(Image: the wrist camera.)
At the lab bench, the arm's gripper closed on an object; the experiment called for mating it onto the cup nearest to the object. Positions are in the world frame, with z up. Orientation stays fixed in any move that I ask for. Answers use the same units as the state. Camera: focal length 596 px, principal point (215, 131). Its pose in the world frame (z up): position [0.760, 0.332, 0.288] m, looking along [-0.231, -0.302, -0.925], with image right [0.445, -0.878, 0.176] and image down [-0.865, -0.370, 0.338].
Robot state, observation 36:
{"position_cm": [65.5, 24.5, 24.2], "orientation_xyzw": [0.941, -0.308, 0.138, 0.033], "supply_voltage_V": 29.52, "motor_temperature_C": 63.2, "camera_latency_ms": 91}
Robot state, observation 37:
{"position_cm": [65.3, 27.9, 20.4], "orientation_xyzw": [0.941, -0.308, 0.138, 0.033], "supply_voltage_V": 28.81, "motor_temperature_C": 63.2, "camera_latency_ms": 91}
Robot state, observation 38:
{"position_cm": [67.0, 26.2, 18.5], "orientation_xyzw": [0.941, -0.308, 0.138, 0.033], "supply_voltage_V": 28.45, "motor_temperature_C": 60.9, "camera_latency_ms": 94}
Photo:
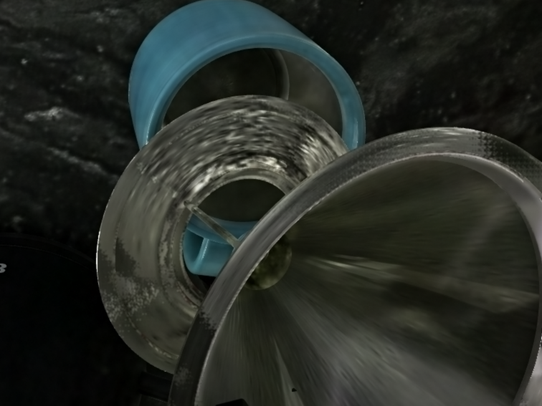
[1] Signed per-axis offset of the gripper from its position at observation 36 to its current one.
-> [1.5, 1.7, -5.7]
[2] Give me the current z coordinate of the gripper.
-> 18.5
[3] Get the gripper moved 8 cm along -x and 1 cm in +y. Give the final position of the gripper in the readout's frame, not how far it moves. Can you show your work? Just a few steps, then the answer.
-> Now at [67.0, 26.2, 18.5]
Move by [-8.0, 1.0, 0.0]
x: 67.0 - 8.0 = 59.0
y: 26.2 + 1.0 = 27.2
z: 18.5 + 0.0 = 18.5
Final answer: [59.0, 27.2, 18.5]
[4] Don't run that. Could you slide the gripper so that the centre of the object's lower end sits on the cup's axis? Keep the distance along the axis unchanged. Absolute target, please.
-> [69.7, 26.4, 18.5]
